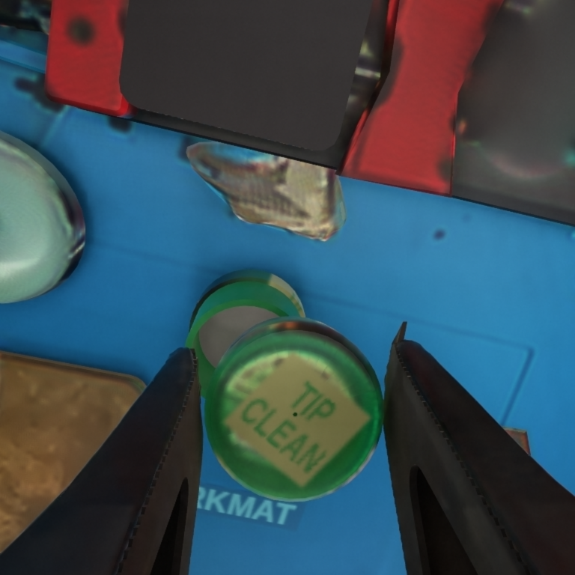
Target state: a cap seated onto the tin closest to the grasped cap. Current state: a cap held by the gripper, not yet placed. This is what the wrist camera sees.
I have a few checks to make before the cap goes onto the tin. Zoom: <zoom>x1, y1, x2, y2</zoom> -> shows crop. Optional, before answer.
<zoom>130, 190, 480, 540</zoom>
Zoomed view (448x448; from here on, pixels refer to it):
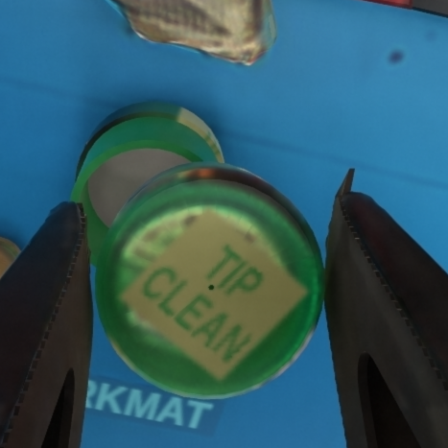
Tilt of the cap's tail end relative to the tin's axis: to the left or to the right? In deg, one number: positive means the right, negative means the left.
0
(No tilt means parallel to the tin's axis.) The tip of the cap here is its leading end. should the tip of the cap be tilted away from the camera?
no
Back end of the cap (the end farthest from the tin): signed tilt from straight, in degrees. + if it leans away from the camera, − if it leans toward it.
-17°
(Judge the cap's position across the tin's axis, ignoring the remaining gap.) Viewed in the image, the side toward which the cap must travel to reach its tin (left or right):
Left
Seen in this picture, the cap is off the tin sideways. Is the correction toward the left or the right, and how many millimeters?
Toward the left, 9.0 mm
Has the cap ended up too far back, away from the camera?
Yes
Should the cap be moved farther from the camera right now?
No
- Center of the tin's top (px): (148, 215)
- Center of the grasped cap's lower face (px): (205, 259)
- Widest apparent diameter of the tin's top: 160 px
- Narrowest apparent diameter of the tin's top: 146 px
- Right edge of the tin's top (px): (228, 215)
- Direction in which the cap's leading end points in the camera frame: [-0.03, 0.01, 1.00]
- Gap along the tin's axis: 9.6 mm
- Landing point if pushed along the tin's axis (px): (203, 231)
